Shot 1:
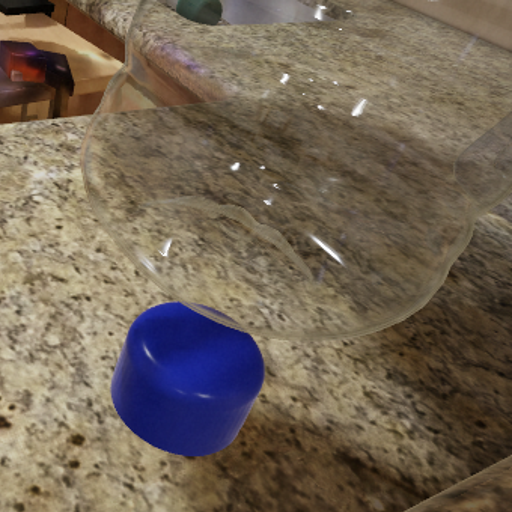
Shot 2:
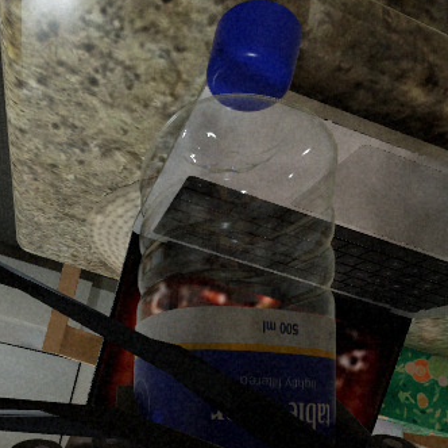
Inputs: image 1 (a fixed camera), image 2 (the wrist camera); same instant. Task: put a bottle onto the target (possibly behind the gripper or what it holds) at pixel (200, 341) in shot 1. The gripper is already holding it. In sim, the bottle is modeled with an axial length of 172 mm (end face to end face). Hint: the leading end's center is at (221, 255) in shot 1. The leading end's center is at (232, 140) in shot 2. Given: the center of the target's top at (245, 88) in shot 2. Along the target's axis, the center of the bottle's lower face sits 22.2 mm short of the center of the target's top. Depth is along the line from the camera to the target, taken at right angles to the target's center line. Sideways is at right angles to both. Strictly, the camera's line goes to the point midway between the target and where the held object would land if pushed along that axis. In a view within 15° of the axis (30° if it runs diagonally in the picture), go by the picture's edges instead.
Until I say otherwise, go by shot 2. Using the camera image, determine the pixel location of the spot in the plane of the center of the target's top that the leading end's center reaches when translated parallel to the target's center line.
(246, 82)

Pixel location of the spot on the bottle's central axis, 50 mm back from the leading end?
(229, 280)

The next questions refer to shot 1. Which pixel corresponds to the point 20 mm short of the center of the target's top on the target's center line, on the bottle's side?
(230, 271)

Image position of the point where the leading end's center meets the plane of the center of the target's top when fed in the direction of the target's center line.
(188, 333)

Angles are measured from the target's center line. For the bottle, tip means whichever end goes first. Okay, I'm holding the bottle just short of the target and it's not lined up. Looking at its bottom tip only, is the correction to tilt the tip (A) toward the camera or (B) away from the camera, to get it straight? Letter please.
B

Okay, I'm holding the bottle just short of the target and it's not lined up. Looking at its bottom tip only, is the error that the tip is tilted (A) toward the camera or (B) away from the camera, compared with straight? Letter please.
A

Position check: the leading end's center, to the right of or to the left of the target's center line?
Left

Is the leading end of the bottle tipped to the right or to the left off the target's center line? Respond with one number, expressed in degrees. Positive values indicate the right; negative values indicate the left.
-6

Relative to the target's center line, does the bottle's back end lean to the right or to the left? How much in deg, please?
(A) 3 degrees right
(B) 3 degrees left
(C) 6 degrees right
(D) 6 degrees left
C

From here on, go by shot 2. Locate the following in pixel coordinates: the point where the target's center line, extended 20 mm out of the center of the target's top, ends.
(233, 139)

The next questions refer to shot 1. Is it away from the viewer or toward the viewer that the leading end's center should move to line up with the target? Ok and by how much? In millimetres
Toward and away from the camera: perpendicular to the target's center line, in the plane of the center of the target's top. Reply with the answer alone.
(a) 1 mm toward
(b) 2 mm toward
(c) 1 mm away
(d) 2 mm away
a

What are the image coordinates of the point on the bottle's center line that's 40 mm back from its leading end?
(334, 55)

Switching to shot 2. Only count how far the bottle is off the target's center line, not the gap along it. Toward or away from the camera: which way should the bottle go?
Away from the camera
